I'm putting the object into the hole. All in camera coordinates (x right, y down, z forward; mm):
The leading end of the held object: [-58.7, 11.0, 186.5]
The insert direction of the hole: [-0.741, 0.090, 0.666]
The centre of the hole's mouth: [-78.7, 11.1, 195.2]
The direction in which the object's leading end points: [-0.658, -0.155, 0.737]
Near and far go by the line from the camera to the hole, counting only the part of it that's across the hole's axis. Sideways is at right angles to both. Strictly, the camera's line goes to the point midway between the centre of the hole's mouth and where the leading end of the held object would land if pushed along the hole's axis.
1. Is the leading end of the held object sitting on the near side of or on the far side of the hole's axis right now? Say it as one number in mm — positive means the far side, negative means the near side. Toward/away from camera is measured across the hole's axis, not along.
6.8
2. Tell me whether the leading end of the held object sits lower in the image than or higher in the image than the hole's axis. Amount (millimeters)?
2.1 mm lower
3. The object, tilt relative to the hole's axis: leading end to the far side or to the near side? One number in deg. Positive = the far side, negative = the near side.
7
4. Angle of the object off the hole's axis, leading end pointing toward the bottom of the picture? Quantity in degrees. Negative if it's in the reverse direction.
-14
